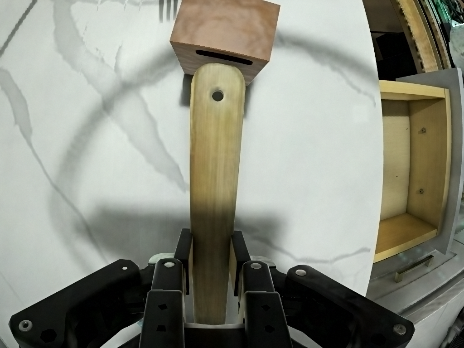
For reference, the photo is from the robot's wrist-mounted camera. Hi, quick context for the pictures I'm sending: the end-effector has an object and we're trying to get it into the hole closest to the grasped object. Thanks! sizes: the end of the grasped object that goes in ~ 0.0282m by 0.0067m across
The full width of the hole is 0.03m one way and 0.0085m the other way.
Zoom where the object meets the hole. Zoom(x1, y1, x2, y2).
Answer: zoom(110, 10, 330, 230)
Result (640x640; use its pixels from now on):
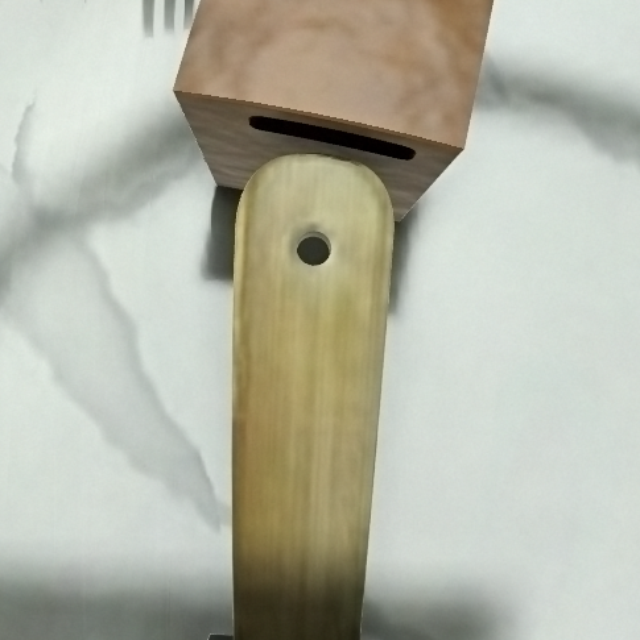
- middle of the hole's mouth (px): [332, 136]
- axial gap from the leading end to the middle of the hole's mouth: 2.9 mm
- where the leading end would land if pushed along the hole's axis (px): [322, 141]
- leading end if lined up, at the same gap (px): [328, 151]
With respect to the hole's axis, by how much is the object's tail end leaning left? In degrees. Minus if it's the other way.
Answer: -8
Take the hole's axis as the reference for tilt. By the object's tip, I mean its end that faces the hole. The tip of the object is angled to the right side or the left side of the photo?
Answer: It is angled to the left side.
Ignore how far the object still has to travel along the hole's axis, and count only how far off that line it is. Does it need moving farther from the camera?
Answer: No.
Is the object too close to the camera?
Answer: No.
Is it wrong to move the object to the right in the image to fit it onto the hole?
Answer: No
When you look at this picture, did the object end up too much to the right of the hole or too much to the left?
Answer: left
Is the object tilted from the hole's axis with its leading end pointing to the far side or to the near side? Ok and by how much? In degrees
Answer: 1° to the near side
